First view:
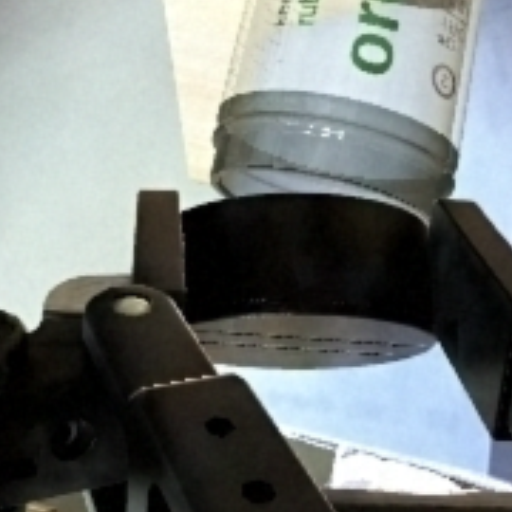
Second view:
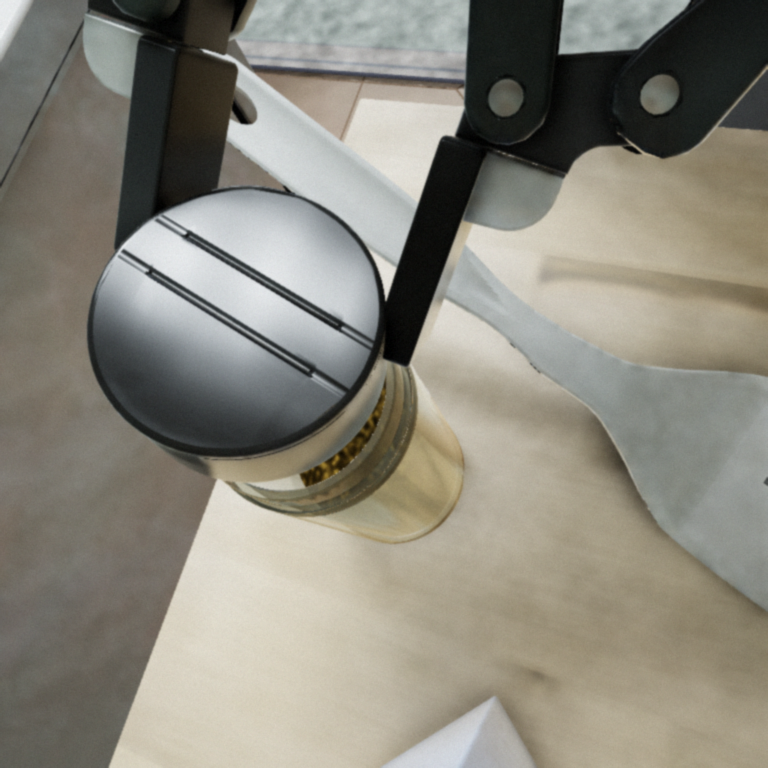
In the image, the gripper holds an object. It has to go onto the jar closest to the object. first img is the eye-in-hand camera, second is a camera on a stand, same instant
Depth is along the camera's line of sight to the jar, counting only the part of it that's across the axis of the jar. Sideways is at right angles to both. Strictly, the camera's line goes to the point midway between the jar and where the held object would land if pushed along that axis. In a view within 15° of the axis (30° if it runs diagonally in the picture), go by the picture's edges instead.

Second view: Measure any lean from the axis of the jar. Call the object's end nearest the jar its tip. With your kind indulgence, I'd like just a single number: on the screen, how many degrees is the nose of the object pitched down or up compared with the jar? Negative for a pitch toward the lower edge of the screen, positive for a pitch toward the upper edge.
-10.1°
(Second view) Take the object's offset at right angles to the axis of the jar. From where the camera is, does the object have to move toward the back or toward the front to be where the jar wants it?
front
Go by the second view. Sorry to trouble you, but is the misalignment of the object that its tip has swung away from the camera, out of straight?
Yes
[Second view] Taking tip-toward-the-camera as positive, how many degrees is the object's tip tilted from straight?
-10.4 degrees
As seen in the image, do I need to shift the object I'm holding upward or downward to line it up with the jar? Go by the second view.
downward
